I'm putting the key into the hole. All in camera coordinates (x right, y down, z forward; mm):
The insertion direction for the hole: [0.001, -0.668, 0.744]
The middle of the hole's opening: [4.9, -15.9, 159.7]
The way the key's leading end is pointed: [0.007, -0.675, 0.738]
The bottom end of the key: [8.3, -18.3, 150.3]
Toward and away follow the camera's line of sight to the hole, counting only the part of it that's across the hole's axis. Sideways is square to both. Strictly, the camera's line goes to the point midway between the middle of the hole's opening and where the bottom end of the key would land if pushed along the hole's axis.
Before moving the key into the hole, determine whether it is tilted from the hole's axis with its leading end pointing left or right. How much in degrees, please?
0.4 deg right

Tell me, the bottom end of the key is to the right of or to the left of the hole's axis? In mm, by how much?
4 mm right

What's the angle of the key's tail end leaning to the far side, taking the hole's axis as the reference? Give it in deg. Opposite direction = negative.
0.5

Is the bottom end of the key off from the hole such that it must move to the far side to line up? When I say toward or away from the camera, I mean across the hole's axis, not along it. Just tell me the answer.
Yes
